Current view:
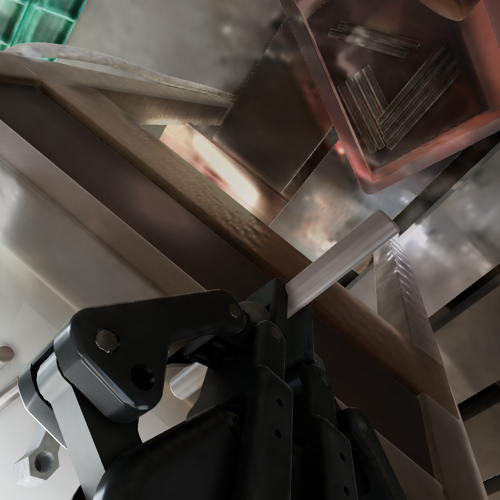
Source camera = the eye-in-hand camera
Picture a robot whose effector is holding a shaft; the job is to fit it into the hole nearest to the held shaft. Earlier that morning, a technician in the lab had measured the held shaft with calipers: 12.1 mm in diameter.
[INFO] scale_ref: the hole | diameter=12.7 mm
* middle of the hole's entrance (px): (44, 461)
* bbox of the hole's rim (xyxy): [34, 450, 53, 472]
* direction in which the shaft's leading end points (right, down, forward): [-0.70, 0.64, 0.32]
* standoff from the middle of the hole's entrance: 126 mm

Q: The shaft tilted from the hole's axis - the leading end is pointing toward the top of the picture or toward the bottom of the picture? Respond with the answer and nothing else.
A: down

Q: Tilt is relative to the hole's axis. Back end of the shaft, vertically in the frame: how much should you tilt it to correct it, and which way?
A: 9°, down

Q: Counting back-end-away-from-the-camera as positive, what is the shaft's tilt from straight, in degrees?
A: 8 degrees

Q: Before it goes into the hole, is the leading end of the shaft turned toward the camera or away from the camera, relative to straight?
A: toward

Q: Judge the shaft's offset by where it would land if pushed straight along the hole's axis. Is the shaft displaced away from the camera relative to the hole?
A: Yes

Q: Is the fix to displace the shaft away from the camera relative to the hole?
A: No
